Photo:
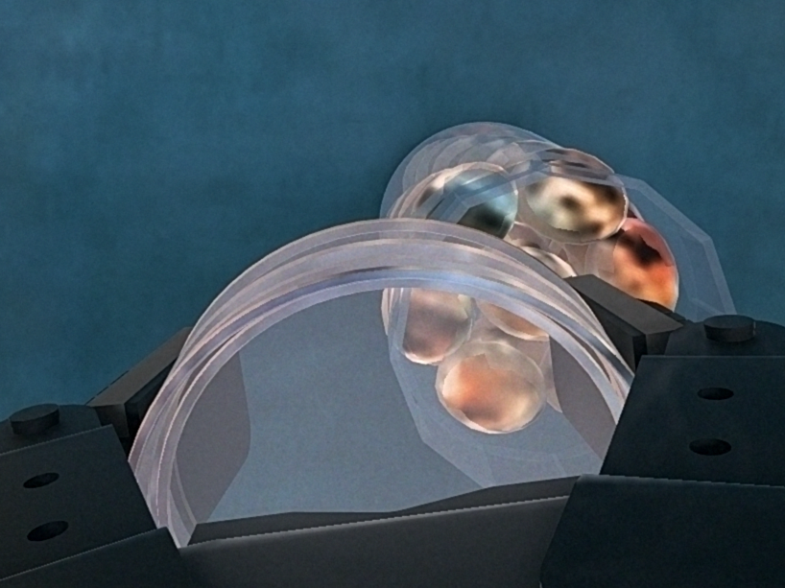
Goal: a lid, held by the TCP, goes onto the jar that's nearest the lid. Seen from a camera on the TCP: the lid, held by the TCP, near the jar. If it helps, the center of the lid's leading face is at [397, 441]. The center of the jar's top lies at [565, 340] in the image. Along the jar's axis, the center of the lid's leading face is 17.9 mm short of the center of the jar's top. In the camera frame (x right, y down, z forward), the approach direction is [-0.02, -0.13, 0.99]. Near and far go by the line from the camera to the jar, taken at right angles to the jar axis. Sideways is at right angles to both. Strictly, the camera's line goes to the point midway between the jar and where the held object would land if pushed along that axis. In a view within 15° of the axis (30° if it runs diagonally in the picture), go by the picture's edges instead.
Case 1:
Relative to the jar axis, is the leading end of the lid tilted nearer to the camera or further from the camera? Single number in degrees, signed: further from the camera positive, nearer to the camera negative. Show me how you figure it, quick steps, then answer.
If it were straight, the lid would be seen about 23° from end-on
It's seen about 29° from end-on
Its tail end leans 29 - 23 = 6° further from the camera, so its leading end points nearer to the camera
Final answer: -6

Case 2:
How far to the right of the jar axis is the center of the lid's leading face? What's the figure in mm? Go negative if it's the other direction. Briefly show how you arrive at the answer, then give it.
Leading end at [397, 441], jar at [565, 340]
Gap along the axis ≈ 17.9 mm
Pushed straight on, it lands at [392, 390]
Its miss has a component of 178.1 px to the left
Scale that way ≈ 7.14 px/mm
Offset = 178.1 / 7.14 = 24.9 mm
Final answer: -24.9

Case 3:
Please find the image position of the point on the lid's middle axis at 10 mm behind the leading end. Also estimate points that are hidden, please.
[402, 488]

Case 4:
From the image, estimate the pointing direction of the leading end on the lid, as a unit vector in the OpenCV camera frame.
[-0.03, -0.24, 0.97]

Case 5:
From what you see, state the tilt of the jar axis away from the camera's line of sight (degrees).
21

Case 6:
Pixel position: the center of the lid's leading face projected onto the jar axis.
[601, 382]

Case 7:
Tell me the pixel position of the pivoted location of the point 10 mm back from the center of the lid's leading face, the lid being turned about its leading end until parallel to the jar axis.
[401, 479]
